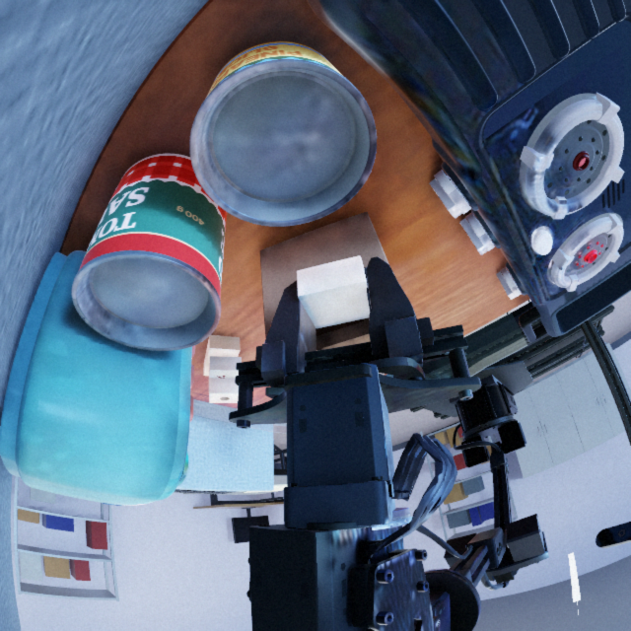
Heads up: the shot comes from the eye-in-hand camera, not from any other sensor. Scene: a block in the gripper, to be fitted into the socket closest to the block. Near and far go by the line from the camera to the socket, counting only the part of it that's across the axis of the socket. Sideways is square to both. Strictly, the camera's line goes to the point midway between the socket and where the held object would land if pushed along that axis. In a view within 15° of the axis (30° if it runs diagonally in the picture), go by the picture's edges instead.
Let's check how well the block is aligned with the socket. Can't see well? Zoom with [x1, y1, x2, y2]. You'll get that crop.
[290, 220, 450, 380]
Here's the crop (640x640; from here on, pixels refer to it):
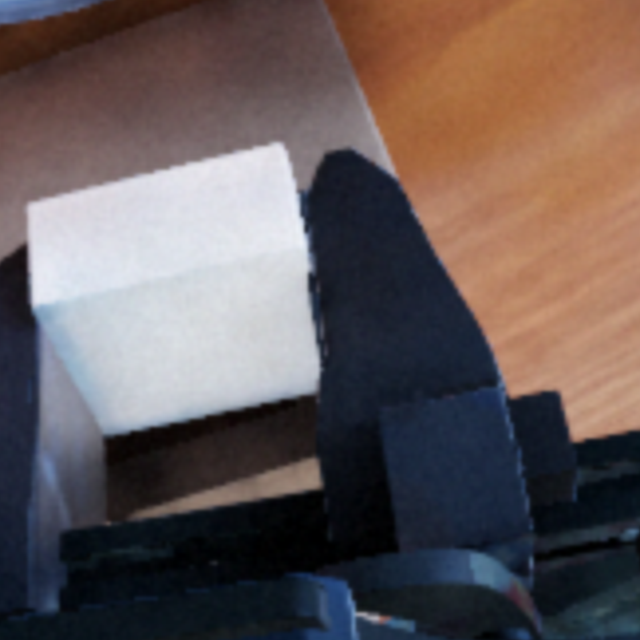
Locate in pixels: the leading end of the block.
[214, 362]
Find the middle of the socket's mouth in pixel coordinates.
[168, 390]
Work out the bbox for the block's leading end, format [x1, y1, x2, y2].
[96, 289, 341, 438]
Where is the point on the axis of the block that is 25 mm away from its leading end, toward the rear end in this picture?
[168, 245]
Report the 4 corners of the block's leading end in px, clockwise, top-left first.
[96, 339], [321, 289], [341, 388], [104, 438]
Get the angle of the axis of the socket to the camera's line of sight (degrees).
34°
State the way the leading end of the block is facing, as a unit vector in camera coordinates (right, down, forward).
[0.28, 0.52, 0.81]
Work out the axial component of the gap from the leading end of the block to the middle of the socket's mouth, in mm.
2.1 mm
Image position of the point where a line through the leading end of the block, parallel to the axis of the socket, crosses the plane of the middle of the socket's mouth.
[219, 371]
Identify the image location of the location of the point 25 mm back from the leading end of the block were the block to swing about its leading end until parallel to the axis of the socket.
[157, 251]
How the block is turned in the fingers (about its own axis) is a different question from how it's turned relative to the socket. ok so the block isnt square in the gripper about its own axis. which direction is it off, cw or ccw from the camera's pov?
ccw
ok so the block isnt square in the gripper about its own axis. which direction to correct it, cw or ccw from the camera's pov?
cw
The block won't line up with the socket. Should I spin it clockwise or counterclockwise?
Spin it 5° counterclockwise.
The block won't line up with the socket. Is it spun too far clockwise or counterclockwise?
It's spun 5° too far clockwise.
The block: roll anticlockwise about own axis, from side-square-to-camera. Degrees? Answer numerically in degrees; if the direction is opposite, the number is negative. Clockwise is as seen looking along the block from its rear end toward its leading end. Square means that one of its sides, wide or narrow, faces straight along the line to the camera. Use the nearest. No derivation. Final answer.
-11
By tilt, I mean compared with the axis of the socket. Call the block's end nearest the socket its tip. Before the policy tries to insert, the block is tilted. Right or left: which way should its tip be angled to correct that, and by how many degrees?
Right, 3 degrees
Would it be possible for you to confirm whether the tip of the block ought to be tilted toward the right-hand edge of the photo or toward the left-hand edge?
It ought to be tilted toward the right-hand edge.
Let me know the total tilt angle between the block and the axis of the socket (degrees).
3°
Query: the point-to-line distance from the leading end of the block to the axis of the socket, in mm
7.1 mm
